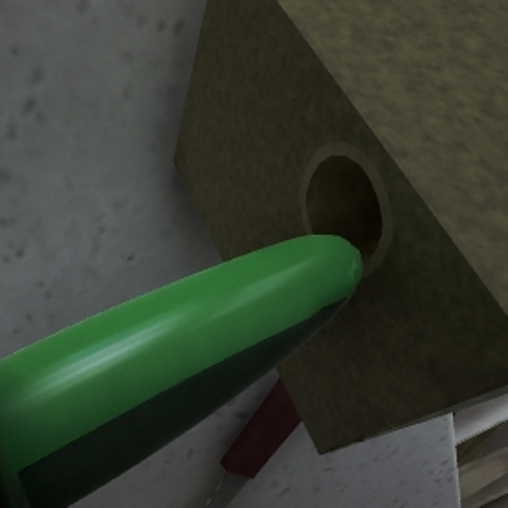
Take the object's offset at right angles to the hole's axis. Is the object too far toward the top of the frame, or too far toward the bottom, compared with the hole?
Too far toward the bottom

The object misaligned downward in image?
Yes

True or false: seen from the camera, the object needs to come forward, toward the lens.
False

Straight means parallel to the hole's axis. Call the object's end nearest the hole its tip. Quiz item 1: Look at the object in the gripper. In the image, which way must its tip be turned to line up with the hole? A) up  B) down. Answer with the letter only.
B

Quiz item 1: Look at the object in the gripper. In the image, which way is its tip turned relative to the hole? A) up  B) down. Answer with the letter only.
A

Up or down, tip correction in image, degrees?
Down 13°
